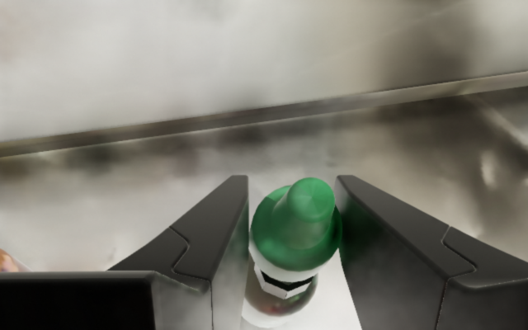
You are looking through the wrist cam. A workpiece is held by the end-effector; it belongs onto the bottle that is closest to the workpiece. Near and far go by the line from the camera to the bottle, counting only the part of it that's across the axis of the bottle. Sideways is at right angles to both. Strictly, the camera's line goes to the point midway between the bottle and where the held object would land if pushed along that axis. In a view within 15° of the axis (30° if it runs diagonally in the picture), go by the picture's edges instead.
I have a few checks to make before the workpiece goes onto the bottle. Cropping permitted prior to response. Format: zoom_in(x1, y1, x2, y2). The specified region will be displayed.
zoom_in(240, 160, 390, 310)
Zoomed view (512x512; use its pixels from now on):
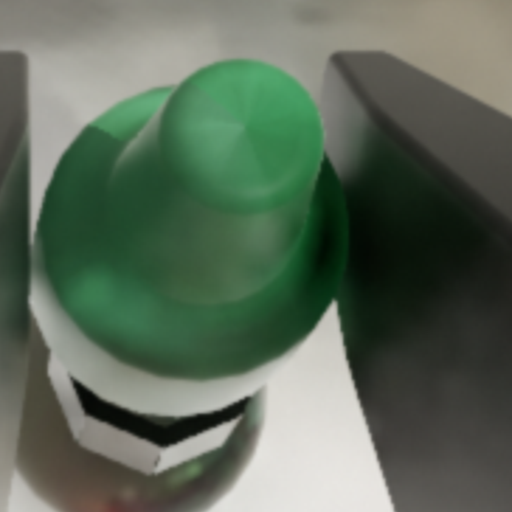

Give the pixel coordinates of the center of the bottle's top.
(160, 335)

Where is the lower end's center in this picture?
(171, 275)

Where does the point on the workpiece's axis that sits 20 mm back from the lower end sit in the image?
(198, 184)

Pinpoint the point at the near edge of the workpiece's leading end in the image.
(120, 412)

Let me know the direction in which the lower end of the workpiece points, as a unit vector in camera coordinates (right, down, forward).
[-0.03, 0.42, 0.91]

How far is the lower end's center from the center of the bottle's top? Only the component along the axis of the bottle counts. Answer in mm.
6 mm

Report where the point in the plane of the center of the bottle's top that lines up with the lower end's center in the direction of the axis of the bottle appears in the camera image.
(162, 300)

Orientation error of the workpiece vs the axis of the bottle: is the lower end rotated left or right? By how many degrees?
1.0° right

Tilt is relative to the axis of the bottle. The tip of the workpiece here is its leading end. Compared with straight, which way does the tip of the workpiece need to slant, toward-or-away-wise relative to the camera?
Toward the camera

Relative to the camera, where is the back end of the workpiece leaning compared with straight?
Toward the camera

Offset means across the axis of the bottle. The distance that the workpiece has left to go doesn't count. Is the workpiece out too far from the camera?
Yes

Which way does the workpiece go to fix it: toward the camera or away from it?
Toward the camera, 3 mm.
